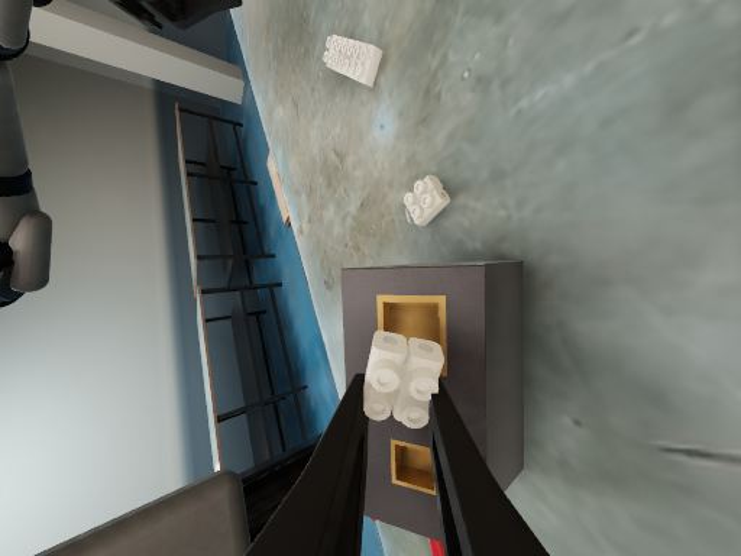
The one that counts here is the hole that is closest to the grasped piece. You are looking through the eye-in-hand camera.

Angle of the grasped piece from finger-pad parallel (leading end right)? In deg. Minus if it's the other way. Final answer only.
0
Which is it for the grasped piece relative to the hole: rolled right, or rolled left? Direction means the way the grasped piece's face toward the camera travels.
right
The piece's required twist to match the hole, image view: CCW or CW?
CCW
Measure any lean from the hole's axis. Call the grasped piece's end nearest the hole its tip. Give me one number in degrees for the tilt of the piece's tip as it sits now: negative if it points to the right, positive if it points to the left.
+15°
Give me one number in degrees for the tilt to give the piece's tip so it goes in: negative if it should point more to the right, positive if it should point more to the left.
-15°
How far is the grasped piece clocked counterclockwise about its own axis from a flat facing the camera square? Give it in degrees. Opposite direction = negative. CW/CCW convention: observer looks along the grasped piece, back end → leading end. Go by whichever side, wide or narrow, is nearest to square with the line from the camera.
-14
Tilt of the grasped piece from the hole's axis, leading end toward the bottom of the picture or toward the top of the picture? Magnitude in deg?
up, 14°
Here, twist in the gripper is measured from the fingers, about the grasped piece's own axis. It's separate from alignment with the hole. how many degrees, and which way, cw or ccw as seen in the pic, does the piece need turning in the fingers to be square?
15° ccw
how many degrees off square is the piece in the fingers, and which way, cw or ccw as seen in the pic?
15° cw
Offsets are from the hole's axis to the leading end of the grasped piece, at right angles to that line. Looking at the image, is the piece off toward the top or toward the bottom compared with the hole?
It's off toward the bottom of the image.
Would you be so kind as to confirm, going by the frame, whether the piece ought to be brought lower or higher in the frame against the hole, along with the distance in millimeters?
Higher, 6.5 mm
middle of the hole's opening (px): [410, 334]
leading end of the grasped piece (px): [399, 366]
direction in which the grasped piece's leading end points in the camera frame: [0.09, -0.31, 0.94]
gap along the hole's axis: 16.2 mm
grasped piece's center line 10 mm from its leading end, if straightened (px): [390, 379]
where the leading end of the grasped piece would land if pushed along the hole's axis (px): [409, 350]
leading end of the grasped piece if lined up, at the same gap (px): [400, 347]
